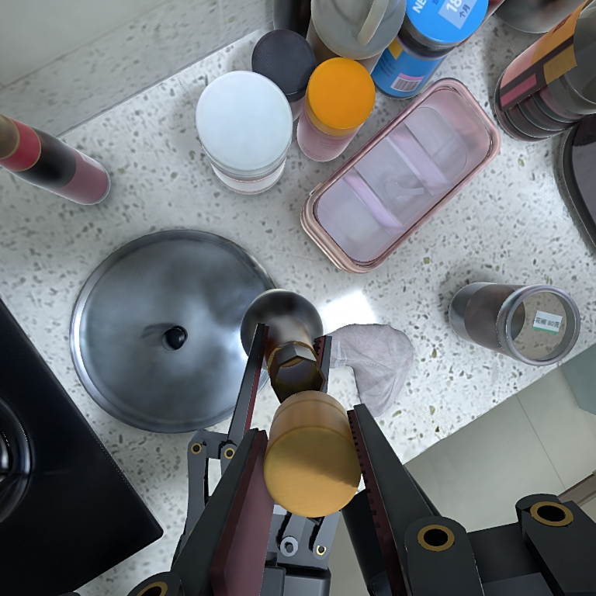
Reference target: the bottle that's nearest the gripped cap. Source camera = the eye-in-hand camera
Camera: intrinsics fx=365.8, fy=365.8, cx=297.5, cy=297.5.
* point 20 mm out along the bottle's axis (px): (303, 395)
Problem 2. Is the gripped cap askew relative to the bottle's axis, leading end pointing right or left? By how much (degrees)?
8 degrees right
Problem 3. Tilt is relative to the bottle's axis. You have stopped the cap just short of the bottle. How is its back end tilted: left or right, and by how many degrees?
Left, 8°
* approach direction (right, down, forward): [-0.10, -0.08, 0.99]
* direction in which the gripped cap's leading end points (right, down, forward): [0.02, -0.14, 0.99]
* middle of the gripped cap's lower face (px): (310, 427)
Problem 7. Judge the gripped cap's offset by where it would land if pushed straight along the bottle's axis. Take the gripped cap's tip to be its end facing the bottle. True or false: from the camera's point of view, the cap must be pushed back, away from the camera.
False
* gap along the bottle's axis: 33.1 mm
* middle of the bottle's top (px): (298, 382)
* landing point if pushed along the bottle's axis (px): (301, 399)
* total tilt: 8 degrees
